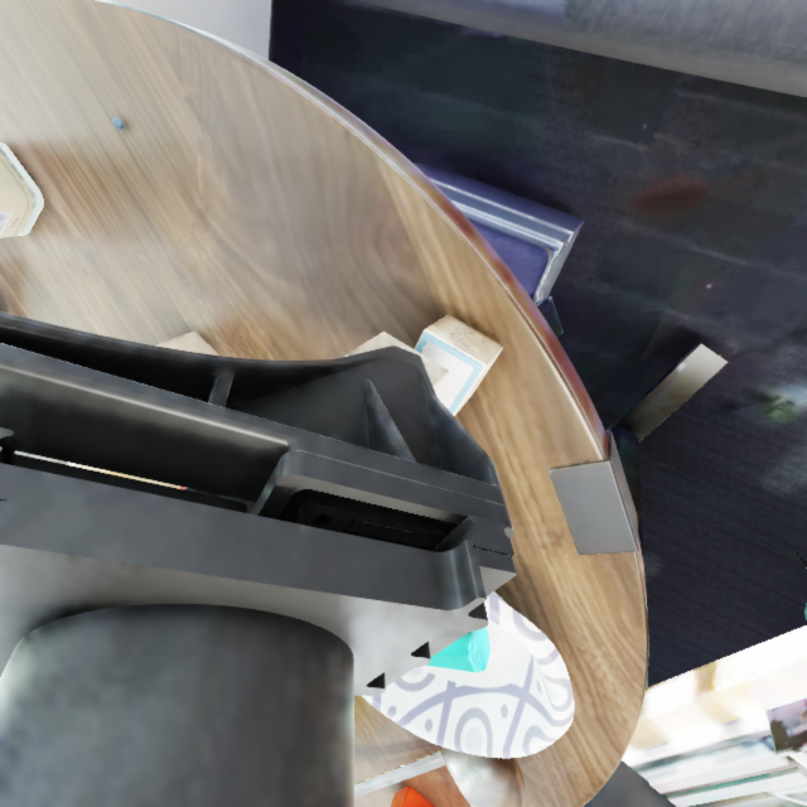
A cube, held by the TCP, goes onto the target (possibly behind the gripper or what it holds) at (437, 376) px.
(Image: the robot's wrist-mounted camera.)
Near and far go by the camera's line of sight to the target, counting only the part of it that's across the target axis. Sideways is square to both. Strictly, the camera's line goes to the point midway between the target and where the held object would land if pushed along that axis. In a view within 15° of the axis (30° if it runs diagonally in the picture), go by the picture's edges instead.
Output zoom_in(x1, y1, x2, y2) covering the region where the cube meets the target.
zoom_in(320, 250, 560, 490)
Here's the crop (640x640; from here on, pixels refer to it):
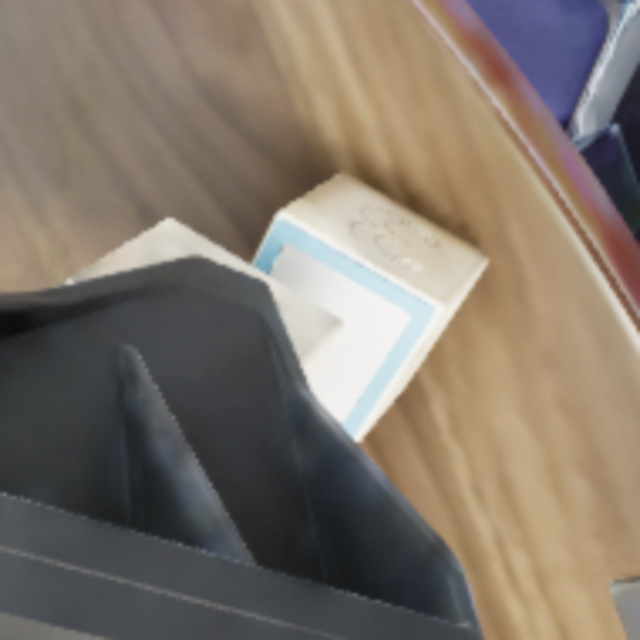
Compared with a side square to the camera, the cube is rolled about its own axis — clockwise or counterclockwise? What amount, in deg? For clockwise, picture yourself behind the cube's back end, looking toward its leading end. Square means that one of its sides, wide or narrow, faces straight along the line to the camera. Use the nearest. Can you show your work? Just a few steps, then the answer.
Across its leading end, its midline runs from (134, 293) to (305, 396)
Square to the camera, that would run from (146, 273) to (290, 415)
So it's rolled about 16° counterclockwise
So: 16 deg counterclockwise
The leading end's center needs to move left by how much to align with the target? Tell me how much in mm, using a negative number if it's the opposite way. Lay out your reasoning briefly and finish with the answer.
Leading end at (219, 344), target at (314, 336)
Gap along the axis ≈ 9.5 mm
Pushed straight on, it lands at (243, 321)
Its miss has a component of 60.8 px left
Scale that way ≈ 6.46 px/mm
Offset = 60.8 / 6.46 = 9.4 mm
So: -9.4
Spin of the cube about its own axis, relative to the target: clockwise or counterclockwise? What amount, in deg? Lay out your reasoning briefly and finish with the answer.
Across its leading end, its midline runs from (134, 293) to (305, 396)
Matched to the target, that would run from (135, 292) to (304, 397)
So it's rolled about 1° counterclockwise
So: 1 deg counterclockwise
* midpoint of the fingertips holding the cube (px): (169, 356)
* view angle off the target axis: 29 deg
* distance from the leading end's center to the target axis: 11.7 mm
